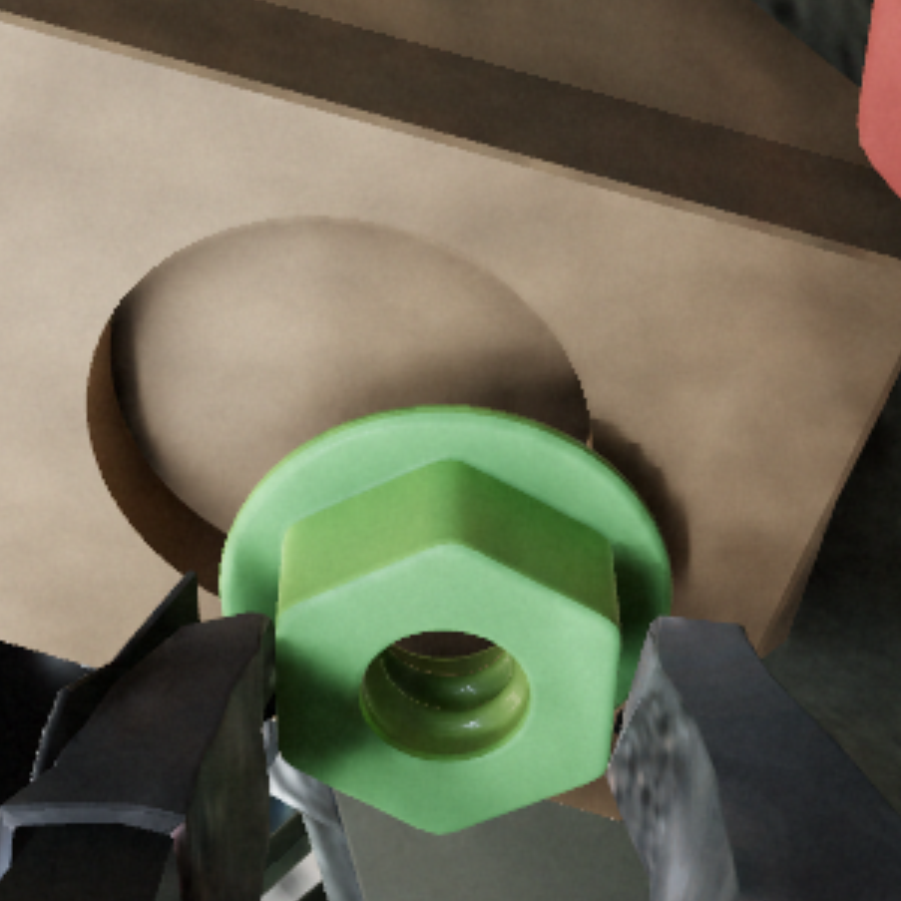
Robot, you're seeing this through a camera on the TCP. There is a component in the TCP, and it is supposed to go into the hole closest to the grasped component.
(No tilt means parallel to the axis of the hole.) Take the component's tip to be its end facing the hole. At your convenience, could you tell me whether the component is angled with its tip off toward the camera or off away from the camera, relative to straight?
Away

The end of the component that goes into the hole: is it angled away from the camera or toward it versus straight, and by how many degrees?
Away from the camera, 2.7°

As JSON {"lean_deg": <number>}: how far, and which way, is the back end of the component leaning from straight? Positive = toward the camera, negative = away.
{"lean_deg": 2.7}

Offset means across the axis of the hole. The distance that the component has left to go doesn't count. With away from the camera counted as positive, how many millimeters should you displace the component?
-7.9 mm

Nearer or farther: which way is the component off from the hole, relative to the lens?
Farther

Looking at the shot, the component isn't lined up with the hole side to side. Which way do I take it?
Left

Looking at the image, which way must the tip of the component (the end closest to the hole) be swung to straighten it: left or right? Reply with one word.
right
